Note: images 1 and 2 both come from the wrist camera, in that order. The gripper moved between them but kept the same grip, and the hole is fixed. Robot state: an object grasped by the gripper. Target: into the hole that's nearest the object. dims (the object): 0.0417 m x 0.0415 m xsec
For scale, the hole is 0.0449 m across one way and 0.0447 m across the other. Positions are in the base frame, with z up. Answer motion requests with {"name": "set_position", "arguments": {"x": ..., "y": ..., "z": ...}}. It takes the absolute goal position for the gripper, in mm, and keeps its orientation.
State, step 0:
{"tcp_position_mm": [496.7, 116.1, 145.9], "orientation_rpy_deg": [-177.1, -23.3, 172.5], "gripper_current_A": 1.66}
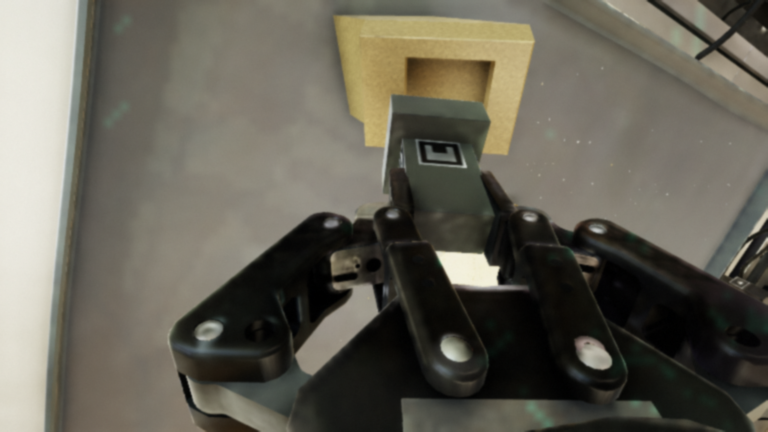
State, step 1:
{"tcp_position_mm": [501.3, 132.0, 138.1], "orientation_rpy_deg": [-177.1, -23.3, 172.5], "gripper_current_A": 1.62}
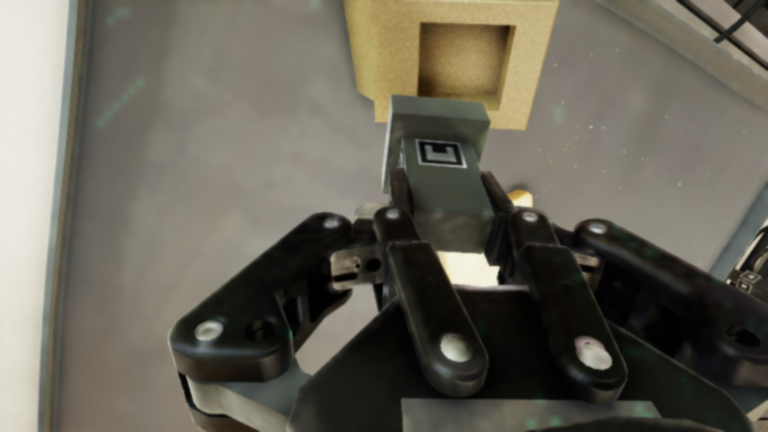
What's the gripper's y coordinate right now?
132.0 mm
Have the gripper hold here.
{"name": "set_position", "arguments": {"x": 501.3, "y": 132.0, "z": 138.1}}
